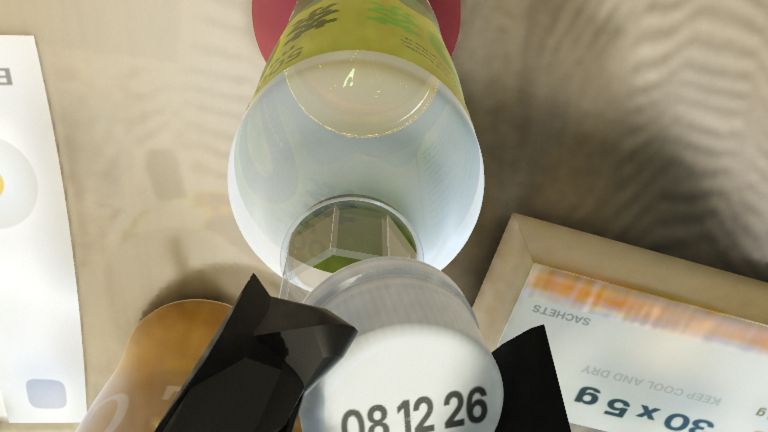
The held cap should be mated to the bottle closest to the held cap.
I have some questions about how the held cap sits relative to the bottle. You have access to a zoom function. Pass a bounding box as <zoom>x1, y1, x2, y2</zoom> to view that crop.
<zoom>250, 112, 570, 432</zoom>
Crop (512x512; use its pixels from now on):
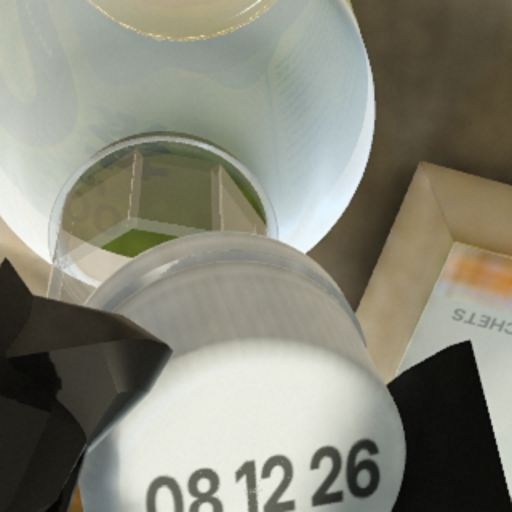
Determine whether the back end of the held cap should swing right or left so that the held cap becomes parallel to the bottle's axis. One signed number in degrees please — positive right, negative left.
-10.2
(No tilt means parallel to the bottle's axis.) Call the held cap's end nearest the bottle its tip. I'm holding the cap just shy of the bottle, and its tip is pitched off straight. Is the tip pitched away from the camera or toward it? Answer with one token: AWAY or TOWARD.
AWAY
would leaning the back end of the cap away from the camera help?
yes
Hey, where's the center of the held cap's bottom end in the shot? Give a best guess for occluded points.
(208, 363)
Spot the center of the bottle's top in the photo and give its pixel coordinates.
(155, 320)
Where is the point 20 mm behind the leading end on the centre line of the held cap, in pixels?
(250, 482)
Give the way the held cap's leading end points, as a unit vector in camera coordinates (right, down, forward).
[-0.19, -0.39, 0.90]
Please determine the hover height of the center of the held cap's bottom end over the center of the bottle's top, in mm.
8 mm
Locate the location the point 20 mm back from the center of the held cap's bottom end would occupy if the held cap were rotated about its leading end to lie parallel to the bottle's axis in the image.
(211, 492)
